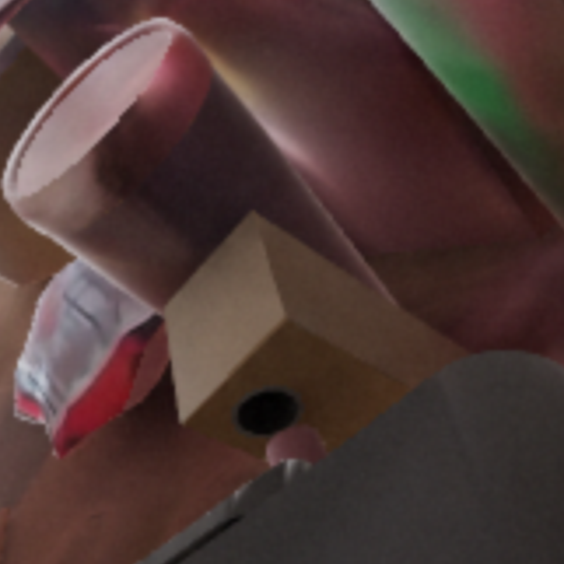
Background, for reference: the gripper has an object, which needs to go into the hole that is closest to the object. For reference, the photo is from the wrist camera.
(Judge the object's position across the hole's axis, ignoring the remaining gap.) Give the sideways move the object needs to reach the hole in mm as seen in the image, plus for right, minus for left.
-3 mm
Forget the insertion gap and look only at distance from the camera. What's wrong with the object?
Too close to the camera.
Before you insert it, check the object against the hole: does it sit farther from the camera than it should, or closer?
Closer
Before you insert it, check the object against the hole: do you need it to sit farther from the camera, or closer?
Farther
